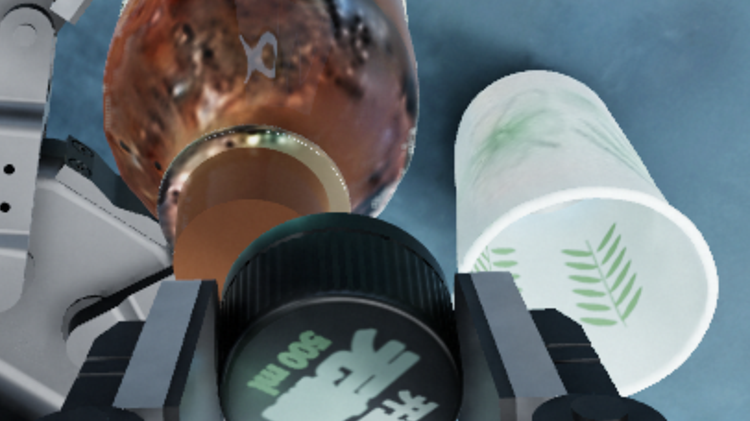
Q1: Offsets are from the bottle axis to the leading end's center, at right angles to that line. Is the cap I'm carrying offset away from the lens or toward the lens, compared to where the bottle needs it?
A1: It's offset toward the lens.

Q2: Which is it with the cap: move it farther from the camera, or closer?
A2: Move it farther from the camera, 14.7 mm.

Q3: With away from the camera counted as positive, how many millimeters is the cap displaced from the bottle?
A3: -14.7 mm

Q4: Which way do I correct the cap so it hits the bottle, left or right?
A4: left

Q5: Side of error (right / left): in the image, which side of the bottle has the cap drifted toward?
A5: Right
